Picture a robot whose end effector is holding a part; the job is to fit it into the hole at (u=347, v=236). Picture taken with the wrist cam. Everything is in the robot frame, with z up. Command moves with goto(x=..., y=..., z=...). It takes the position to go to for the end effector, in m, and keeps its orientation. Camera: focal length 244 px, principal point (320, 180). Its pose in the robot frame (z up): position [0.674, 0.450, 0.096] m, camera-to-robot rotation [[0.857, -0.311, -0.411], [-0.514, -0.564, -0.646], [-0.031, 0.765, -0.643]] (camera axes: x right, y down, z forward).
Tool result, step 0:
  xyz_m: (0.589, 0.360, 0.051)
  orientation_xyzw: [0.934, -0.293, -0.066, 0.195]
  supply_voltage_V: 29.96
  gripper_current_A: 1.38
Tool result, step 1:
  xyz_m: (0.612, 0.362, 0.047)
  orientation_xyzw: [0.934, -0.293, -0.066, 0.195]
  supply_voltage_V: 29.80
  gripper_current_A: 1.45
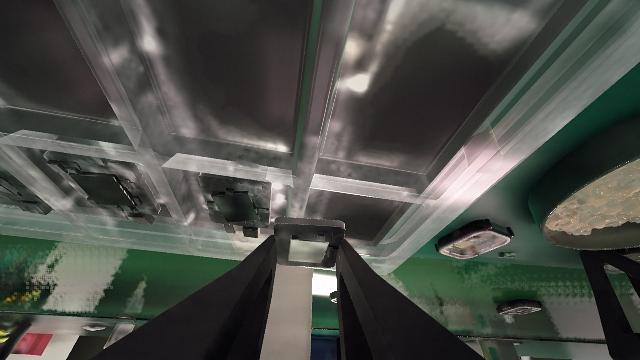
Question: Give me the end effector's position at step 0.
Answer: (0.589, 0.360, 0.051)
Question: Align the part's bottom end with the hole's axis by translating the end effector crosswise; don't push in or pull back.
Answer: goto(x=0.627, y=0.352, z=0.047)
